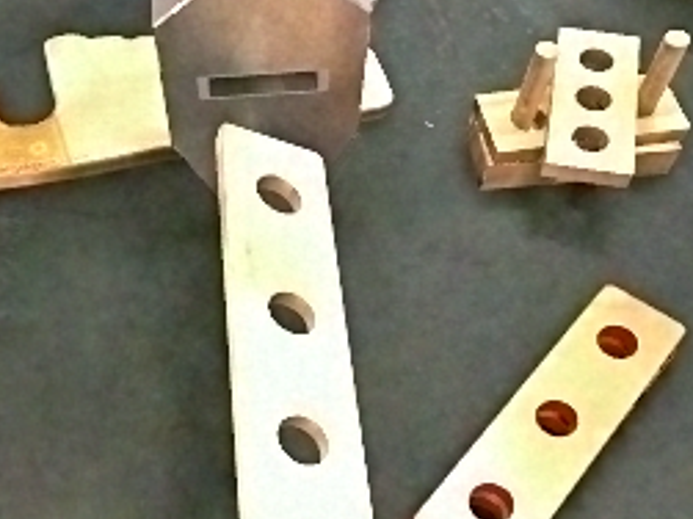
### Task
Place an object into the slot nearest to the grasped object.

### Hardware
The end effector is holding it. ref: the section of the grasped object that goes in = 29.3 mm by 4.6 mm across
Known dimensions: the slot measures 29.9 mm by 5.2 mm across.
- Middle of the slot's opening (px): (263, 84)
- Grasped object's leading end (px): (269, 145)
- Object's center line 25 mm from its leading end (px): (276, 215)
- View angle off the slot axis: 34°
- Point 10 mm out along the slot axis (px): (265, 110)
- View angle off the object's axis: 37°
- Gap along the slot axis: 19.0 mm
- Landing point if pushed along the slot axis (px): (265, 95)

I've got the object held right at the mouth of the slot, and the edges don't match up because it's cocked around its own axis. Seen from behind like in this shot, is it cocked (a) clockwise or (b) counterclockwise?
a

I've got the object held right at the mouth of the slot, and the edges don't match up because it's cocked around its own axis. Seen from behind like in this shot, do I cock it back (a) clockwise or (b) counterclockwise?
b

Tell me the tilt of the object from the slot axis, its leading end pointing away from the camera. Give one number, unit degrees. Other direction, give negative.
0

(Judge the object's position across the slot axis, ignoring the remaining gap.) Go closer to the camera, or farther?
Closer.

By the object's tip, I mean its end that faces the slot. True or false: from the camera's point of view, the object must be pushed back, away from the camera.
False
